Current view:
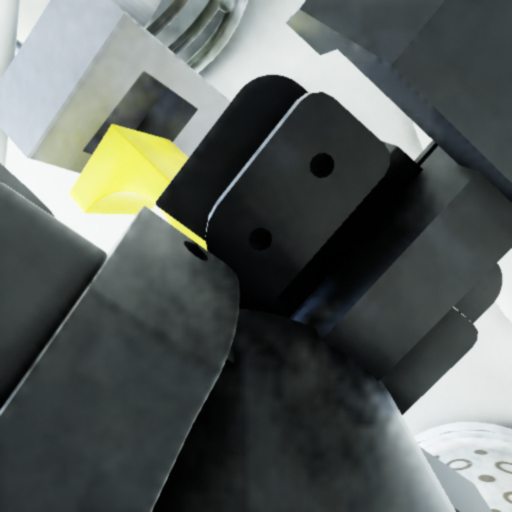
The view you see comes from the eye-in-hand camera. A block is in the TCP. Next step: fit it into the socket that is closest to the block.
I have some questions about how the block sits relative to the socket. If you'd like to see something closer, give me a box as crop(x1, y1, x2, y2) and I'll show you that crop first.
crop(0, 0, 310, 310)
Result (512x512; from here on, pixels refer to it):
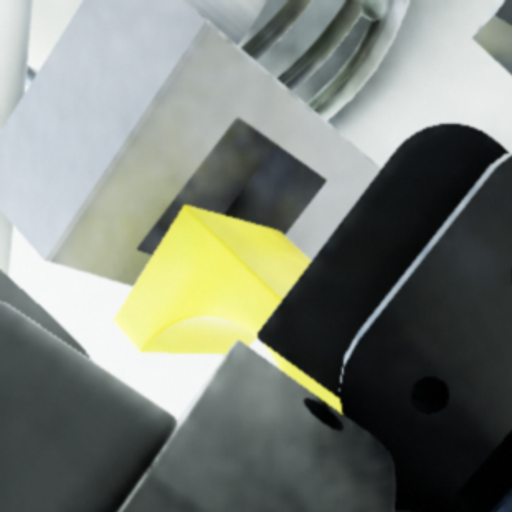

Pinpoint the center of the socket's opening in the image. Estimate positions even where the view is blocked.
(239, 212)

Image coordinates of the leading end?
(200, 272)

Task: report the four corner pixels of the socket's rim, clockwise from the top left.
(232, 113), (327, 179), (245, 289), (136, 249)

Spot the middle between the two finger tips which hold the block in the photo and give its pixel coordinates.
(363, 438)

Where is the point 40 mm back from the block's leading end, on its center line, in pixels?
(320, 394)

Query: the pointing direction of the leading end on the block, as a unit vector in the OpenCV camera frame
[-0.68, -0.67, 0.29]

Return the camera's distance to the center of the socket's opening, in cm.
17.9 cm

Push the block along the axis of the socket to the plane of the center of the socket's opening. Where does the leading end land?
(187, 258)

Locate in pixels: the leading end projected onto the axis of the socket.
(253, 225)

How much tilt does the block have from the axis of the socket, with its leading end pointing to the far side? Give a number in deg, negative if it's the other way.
-1

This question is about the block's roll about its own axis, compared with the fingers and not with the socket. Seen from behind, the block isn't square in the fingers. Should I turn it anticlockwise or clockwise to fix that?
clockwise

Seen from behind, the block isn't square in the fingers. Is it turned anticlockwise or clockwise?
anticlockwise

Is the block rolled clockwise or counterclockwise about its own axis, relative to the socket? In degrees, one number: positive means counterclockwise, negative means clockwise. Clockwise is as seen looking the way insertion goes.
+7

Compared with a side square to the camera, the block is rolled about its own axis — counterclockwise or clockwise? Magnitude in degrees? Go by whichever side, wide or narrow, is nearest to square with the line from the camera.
Counterclockwise, 24°

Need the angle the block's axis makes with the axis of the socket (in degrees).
1°
